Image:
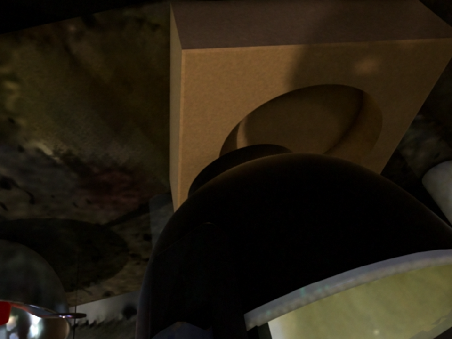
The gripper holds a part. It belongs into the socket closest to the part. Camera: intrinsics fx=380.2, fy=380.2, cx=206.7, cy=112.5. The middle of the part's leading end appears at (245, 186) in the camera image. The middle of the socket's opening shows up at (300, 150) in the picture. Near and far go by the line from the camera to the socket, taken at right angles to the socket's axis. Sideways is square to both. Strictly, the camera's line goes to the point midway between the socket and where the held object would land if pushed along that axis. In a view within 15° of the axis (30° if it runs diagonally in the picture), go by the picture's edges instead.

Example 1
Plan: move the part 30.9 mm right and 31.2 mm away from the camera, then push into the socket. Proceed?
Not yet. Tilt the part's tail end 5° left, pivoting on its leading end. Then make that move, and slide it straight in.

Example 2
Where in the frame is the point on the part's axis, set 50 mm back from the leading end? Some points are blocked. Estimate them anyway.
(295, 302)

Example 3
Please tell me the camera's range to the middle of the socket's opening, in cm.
21.1 cm

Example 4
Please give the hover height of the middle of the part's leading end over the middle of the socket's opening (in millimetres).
29.9 mm

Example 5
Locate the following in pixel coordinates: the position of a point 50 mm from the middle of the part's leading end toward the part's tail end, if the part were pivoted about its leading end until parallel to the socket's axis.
(282, 306)

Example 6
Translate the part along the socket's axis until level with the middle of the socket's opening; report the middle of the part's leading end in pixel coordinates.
(229, 136)
